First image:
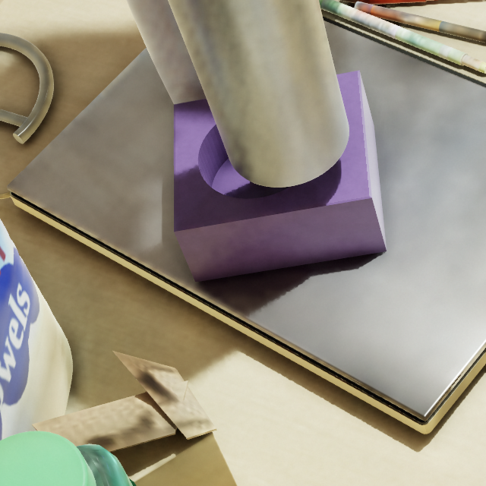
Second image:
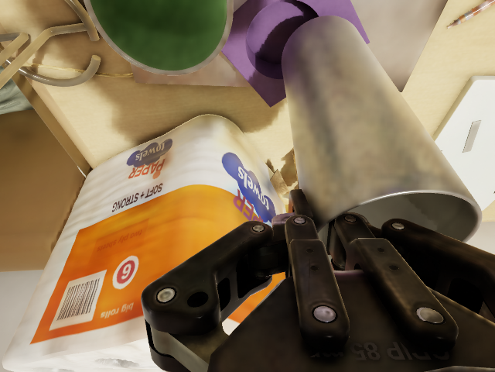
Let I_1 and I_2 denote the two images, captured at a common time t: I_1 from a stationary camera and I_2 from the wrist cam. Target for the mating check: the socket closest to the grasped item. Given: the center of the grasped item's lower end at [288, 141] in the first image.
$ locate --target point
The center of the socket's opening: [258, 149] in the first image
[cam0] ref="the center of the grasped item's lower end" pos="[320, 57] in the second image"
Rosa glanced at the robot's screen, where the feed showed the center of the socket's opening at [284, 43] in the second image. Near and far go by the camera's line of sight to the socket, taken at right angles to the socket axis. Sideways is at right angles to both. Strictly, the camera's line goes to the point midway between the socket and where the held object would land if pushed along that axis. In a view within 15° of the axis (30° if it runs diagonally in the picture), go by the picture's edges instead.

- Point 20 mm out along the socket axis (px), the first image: [251, 128]
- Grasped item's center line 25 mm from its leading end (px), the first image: [279, 112]
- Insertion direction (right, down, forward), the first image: [0.23, 0.61, 0.76]
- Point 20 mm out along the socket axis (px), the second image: [286, 53]
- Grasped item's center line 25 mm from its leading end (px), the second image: [325, 71]
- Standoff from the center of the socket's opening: 25.0 mm
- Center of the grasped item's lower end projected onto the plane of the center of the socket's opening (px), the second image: [315, 44]
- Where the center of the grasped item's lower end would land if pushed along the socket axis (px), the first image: [297, 169]

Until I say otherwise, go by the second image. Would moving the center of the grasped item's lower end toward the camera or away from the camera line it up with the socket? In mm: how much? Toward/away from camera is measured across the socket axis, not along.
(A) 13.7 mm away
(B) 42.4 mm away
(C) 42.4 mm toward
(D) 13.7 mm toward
D

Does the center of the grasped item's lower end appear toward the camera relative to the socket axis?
No

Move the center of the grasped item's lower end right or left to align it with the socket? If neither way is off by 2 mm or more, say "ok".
Left

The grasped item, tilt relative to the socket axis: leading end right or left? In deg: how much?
0 deg

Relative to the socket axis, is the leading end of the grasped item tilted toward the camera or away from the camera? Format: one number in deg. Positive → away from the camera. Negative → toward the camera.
0
